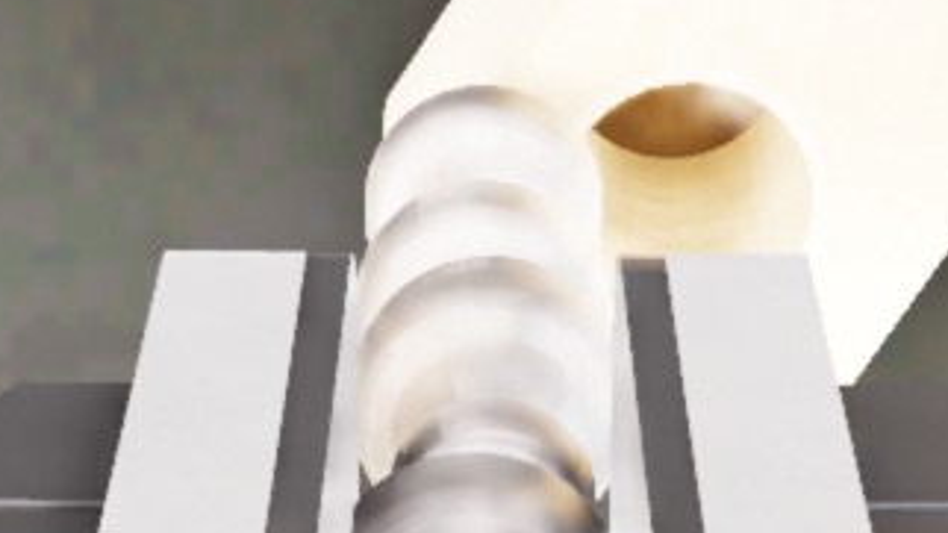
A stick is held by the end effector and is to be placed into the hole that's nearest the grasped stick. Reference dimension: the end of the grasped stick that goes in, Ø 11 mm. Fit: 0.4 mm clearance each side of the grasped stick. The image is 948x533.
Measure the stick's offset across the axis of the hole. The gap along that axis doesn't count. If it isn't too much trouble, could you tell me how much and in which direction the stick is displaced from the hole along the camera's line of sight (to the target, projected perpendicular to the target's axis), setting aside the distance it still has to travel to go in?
0.9 mm toward the camera
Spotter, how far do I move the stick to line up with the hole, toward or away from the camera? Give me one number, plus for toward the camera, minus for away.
-0.9 mm
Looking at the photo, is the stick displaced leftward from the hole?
Yes
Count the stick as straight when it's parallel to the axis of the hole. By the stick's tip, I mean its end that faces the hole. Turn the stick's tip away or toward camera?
toward
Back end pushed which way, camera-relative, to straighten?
Away from the camera.
